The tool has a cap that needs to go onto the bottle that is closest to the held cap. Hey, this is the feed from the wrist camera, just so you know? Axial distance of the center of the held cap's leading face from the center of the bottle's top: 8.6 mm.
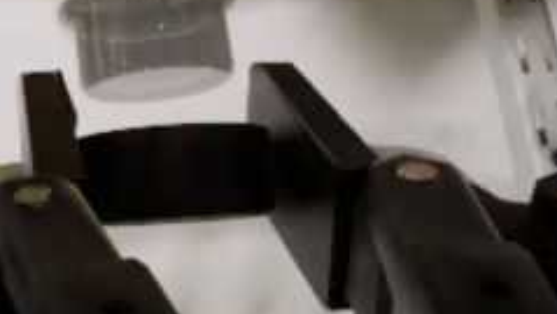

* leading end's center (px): (168, 135)
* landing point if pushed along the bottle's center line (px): (162, 81)

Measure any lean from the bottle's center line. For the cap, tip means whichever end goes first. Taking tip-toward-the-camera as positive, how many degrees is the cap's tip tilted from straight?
4 degrees

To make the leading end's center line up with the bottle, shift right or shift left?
left

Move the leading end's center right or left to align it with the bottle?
left
